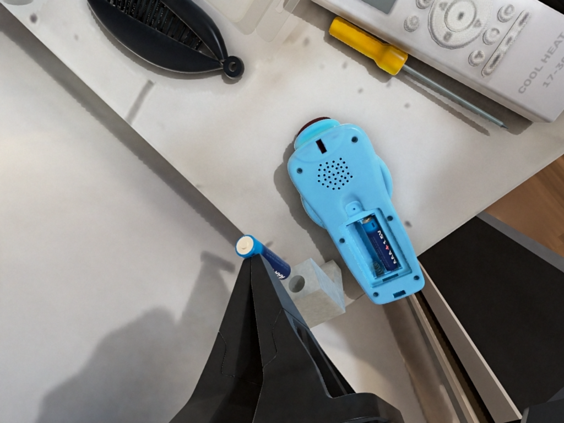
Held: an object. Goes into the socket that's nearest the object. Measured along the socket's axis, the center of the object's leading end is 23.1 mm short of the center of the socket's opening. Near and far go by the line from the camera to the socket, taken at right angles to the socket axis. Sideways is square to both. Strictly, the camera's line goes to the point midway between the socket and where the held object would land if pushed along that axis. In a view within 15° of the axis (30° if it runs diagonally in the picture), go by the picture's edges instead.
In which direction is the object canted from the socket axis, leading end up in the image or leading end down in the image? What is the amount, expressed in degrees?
Up, 3 degrees
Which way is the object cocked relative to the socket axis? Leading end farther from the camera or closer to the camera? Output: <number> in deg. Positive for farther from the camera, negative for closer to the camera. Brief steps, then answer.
Leading end at [282, 271]
30 mm back along its center line: [260, 255]
If it were straight, that would be at [254, 246]
The difference has a component of 9.1 px closer to the camera
At about 1.33 px/mm, that's 9.1 / 1.33 = 6.8 mm
Its back end leans asin(6.8 / 30) = 13° that way, so its leading end points farther from the camera
=> 13
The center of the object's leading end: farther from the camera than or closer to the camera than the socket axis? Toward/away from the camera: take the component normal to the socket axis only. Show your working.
Leading end at [282, 271], socket at [296, 283]
Gap along the axis ≈ 23.1 mm
Pushed straight in, it lands at [300, 286]
Its miss has a component of 4.7 px closer to the camera
Scale that way ≈ 1.26 px/mm
Offset = 4.7 / 1.26 = 3.7 mm
=> Closer
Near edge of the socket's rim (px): [302, 288]
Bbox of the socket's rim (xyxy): [288, 275, 304, 292]
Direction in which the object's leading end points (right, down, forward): [0.38, 0.43, 0.81]
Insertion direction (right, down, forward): [0.49, 0.57, 0.65]
